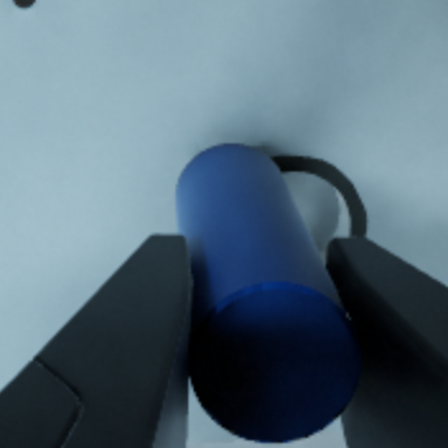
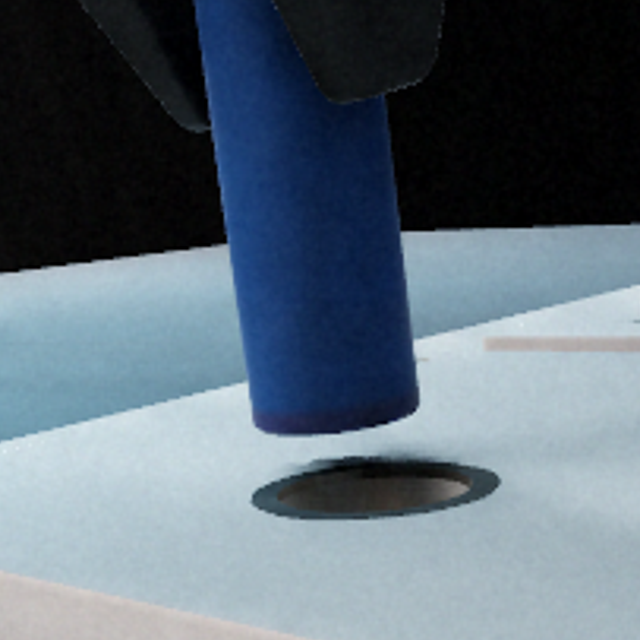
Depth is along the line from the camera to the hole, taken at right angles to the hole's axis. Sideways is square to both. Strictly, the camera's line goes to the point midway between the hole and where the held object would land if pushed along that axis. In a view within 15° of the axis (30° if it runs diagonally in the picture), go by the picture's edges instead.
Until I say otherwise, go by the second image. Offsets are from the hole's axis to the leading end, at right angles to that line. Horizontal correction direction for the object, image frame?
right

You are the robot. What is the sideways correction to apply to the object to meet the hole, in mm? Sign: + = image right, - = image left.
+3 mm

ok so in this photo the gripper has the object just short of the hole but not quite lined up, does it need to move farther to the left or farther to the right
farther to the right

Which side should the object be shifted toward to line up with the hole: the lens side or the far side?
the lens side

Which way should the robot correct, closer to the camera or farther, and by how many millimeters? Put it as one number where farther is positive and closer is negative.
-11 mm

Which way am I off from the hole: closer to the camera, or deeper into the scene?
Deeper into the scene.

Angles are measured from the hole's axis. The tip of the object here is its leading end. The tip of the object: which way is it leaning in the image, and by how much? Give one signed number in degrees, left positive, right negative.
-2°

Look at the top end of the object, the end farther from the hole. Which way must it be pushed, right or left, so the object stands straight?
Right
